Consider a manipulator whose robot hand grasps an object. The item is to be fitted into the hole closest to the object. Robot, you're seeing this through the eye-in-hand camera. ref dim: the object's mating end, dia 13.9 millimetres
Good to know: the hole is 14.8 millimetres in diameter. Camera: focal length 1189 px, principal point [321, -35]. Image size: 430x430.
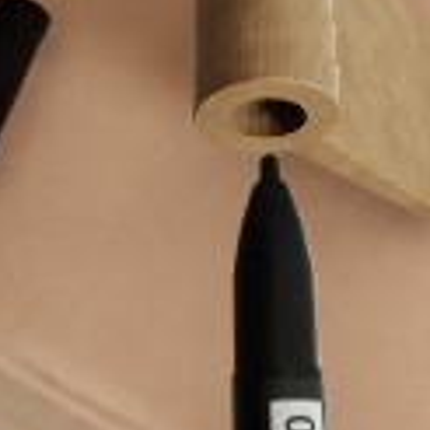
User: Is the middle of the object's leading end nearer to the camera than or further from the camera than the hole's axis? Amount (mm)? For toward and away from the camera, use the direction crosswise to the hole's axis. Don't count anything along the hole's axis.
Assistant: Nearer, 7.8 mm
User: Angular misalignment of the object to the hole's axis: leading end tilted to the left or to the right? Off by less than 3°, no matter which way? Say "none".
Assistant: none
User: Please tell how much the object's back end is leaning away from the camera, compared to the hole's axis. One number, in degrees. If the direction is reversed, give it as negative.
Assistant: 8
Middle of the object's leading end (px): [269, 151]
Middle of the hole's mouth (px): [267, 118]
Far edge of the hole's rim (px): [268, 138]
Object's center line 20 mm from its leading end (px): [273, 264]
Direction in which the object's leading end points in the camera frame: [-0.06, -0.88, 0.48]
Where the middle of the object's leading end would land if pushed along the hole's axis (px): [266, 97]
